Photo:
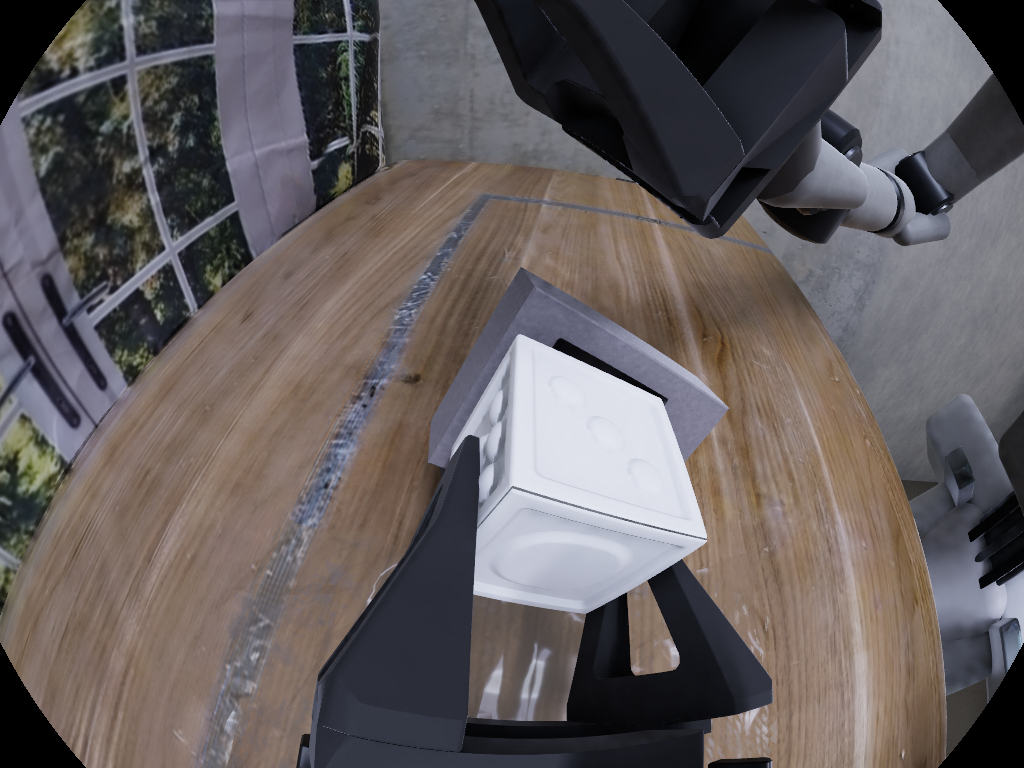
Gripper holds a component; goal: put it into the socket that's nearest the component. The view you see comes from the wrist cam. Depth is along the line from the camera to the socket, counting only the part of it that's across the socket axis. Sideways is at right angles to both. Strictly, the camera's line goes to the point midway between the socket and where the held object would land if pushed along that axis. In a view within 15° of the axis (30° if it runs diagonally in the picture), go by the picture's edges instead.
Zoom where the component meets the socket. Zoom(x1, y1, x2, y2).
zoom(320, 170, 790, 640)
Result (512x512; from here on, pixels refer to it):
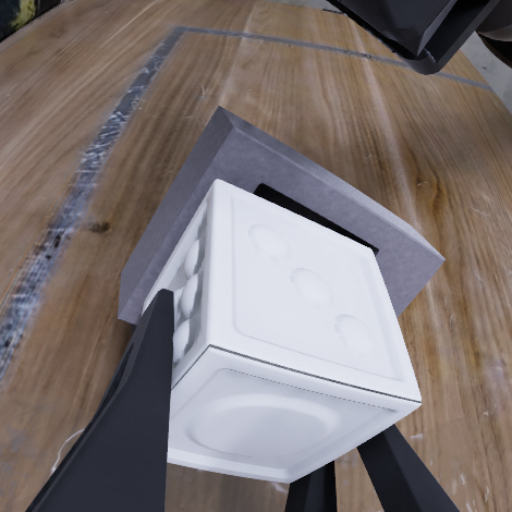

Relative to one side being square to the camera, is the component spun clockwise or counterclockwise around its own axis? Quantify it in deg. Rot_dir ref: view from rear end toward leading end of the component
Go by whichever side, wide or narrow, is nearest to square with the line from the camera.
clockwise, 33°

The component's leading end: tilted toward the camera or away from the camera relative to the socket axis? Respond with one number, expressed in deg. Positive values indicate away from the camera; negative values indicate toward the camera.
-5

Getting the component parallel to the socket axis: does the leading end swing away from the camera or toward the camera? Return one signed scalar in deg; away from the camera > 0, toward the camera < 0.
5

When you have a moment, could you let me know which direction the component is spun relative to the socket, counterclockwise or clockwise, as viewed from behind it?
Counterclockwise

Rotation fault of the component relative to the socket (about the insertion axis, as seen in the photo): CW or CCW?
CCW

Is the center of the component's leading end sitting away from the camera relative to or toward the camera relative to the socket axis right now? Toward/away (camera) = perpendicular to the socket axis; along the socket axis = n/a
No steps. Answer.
toward

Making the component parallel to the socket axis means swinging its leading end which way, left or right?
left

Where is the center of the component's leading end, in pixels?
(253, 276)

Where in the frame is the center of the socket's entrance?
(280, 281)

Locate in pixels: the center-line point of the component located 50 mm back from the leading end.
(261, 425)

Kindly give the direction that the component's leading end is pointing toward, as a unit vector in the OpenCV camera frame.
[0.03, -0.62, 0.78]

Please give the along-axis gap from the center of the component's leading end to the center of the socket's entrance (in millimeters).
9.8 mm

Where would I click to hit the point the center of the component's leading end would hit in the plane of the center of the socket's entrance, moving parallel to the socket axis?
(247, 259)

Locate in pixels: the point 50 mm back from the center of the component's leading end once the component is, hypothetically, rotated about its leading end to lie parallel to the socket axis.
(300, 403)

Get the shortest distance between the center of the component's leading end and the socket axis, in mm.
15.5 mm
